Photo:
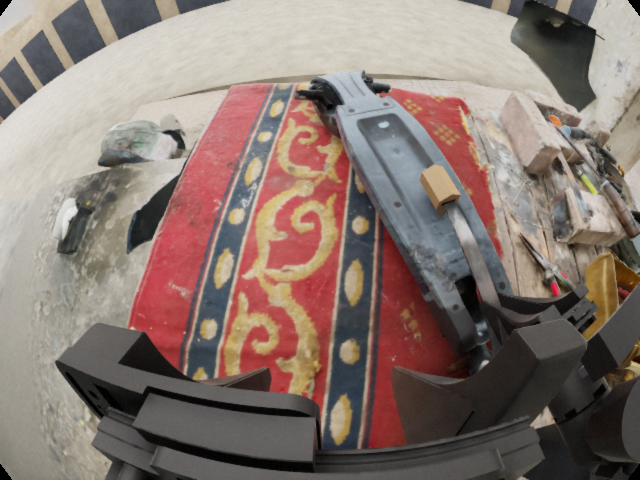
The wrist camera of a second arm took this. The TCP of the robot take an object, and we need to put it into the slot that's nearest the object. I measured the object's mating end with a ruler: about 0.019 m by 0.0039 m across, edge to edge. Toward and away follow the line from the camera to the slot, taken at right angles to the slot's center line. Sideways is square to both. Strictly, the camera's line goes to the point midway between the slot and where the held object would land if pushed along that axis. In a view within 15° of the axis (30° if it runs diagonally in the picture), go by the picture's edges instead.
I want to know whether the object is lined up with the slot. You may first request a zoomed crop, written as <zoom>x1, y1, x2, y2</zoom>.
<zoom>400, 180, 500, 280</zoom>
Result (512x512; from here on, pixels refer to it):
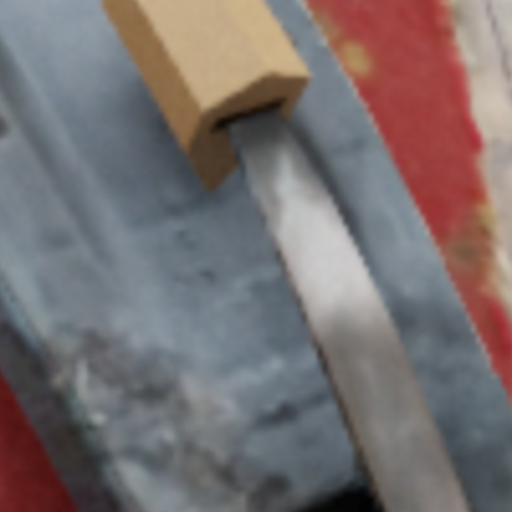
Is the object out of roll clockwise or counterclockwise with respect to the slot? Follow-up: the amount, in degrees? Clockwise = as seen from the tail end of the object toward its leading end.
Hard to tell from this view: somewhere between 16° clockwise and 16° counterclockwise. I'd look again from closer, or from another side.
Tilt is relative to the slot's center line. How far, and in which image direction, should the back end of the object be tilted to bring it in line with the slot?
4° to the right
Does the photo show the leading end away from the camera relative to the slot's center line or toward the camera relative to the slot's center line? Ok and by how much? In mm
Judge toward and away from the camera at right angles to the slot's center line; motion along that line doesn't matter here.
Unclear from this view: somewhere between 10.0 mm toward and 4.0 mm away. A closer look or another angle would help.
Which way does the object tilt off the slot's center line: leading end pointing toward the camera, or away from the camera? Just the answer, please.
toward
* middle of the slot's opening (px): [248, 115]
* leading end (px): [251, 116]
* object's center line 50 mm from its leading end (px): [339, 305]
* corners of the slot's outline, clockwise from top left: [215, 119], [287, 96], [280, 110], [208, 134]
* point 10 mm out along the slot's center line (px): [268, 149]
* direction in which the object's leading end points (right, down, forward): [-0.28, -0.90, 0.34]
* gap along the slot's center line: 0.9 mm
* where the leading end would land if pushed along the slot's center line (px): [249, 113]
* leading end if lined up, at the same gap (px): [250, 118]
